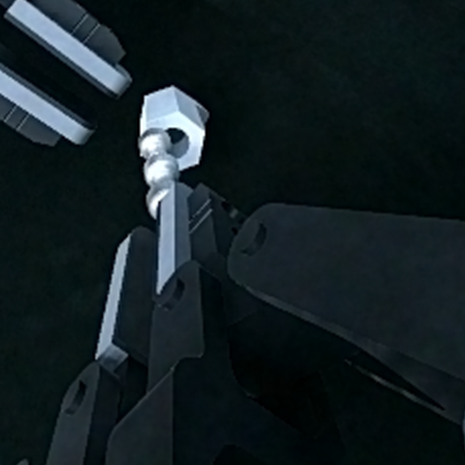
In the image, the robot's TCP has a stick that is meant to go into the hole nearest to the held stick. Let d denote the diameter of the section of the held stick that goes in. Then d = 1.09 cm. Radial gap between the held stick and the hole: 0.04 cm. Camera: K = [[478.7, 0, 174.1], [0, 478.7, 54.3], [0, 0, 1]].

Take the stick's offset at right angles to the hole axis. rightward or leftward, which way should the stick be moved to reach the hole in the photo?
rightward
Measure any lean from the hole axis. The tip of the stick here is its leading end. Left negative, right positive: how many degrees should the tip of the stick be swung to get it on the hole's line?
4°
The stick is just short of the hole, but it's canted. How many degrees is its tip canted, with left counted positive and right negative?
+4°
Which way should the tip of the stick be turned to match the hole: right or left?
Right
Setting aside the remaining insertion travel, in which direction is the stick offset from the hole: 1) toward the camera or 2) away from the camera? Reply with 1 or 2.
1
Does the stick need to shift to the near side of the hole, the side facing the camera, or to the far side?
far
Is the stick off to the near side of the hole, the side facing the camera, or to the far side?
near
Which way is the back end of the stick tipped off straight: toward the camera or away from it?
The back end is tipped away from the camera.
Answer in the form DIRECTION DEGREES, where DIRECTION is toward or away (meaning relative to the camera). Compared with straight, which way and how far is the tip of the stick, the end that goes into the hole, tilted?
toward 9
